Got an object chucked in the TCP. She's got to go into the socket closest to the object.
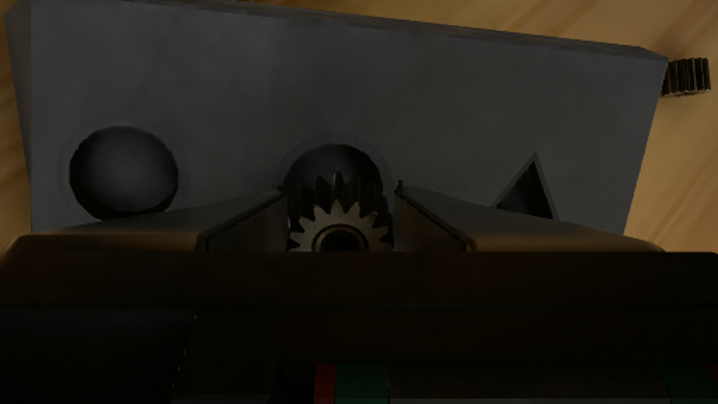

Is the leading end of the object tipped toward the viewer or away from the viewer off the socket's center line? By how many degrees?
toward, 1 degree
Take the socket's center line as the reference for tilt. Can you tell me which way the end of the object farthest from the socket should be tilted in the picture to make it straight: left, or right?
Right
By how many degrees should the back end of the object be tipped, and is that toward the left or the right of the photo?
9°, toward the right.
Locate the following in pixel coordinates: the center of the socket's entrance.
[333, 192]
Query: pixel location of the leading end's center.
[341, 217]
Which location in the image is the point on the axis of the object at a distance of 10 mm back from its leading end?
[340, 241]
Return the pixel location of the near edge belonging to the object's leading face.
[326, 172]
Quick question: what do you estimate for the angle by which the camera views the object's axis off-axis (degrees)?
25 degrees
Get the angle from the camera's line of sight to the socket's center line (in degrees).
21 degrees
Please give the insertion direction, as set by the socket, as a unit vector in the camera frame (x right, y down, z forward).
[-0.15, -0.35, 0.92]
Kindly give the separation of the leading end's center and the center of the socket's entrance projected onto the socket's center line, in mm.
13.3 mm
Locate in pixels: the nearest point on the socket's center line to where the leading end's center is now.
[341, 217]
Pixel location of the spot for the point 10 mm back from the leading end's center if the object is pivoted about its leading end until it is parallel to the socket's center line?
[348, 238]
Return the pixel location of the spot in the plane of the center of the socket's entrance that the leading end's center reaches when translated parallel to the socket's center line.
[332, 192]
